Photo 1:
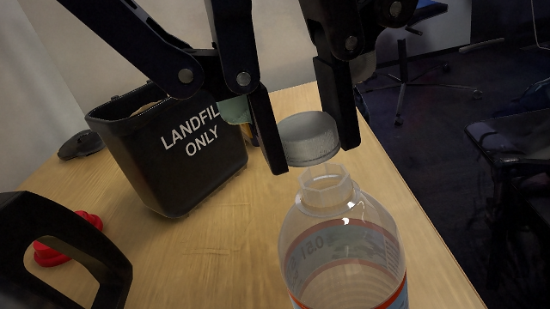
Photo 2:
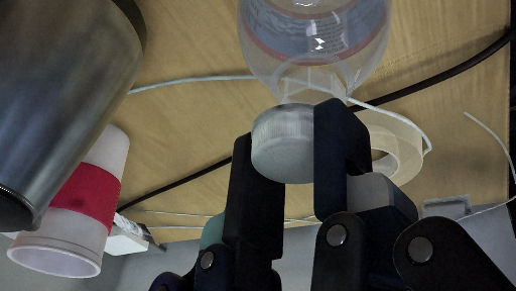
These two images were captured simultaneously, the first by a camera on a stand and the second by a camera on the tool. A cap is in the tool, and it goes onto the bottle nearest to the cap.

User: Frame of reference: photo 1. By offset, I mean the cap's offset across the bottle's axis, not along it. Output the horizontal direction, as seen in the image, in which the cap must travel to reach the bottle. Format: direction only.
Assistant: right
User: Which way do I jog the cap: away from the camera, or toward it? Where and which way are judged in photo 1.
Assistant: toward
